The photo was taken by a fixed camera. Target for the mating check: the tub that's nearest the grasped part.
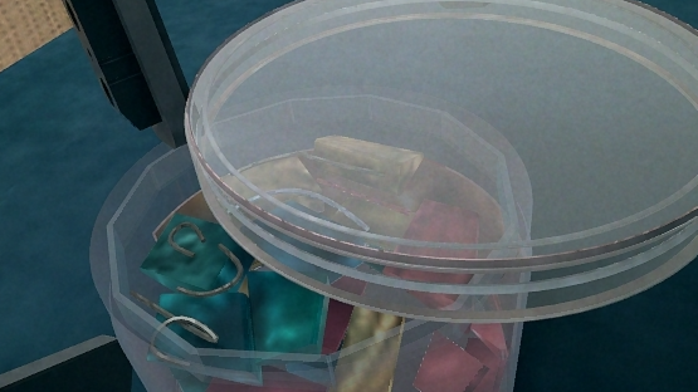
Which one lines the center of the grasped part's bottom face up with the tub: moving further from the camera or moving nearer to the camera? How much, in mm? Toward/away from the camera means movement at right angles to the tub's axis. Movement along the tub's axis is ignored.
Further, 1 mm
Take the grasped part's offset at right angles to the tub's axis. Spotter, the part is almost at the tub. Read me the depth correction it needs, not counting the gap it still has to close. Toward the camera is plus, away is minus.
-1 mm
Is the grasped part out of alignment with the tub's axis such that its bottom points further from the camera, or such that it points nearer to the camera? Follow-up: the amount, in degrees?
Further, 4 degrees
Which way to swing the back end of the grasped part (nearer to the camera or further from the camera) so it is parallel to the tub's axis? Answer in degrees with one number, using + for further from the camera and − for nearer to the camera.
4
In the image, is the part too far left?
No
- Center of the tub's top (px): (302, 189)
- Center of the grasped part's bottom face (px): (437, 119)
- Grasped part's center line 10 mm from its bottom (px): (439, 76)
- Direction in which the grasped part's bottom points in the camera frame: [0.12, 0.78, 0.62]
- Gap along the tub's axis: 15 mm
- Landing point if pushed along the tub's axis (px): (438, 177)
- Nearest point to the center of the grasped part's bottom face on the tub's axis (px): (291, 134)
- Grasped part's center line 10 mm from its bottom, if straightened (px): (436, 75)
